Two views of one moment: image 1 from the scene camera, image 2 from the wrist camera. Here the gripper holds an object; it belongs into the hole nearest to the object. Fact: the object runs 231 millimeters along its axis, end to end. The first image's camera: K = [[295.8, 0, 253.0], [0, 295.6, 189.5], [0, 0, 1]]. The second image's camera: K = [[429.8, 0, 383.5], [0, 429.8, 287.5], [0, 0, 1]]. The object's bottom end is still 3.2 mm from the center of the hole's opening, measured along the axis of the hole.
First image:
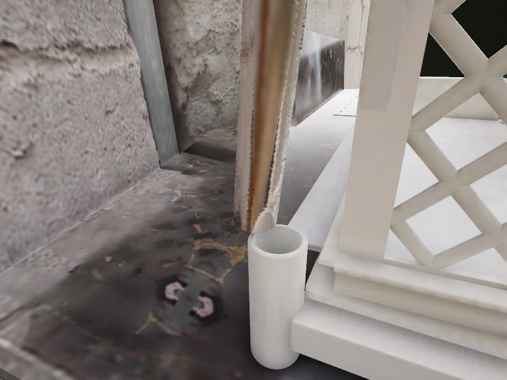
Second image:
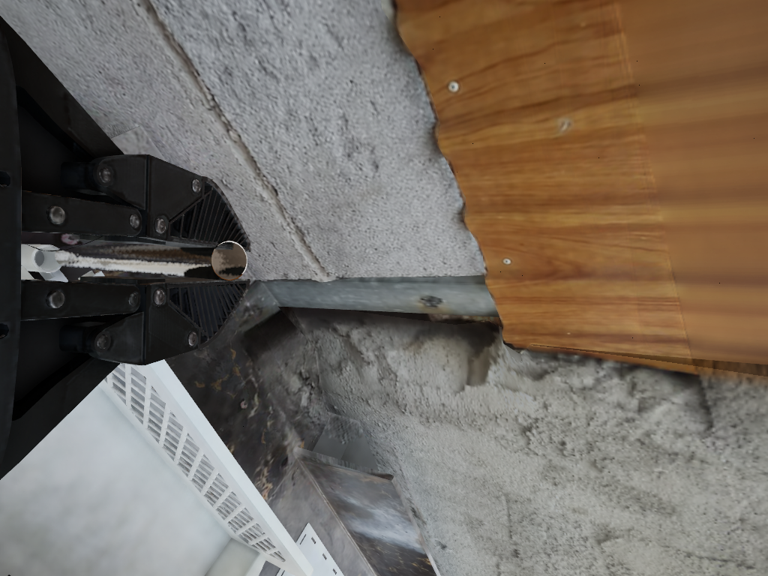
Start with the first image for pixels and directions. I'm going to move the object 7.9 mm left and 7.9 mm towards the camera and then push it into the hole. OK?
No. That move goes the wrong way. Tilt the object's back end 5° left and 8° away from the camera, pivoting on its leading end. Move the object 7.9 mm right and 7.9 mm towards the camera. Then slide it straight in.
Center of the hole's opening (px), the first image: [277, 238]
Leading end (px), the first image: [255, 218]
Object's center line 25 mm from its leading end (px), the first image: [260, 156]
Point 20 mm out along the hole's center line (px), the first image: [278, 184]
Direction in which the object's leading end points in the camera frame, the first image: [-0.07, 0.84, 0.54]
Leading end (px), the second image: [67, 256]
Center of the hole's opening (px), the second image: [48, 258]
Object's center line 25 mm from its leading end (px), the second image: [77, 256]
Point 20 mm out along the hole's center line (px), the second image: [61, 259]
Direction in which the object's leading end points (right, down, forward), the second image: [-0.75, -0.06, 0.65]
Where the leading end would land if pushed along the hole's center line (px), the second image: [65, 256]
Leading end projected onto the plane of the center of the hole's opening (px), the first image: [255, 226]

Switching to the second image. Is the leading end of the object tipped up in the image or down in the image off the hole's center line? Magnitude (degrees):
0°

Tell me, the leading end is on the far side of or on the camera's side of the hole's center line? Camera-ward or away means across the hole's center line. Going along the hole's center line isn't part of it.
Far side
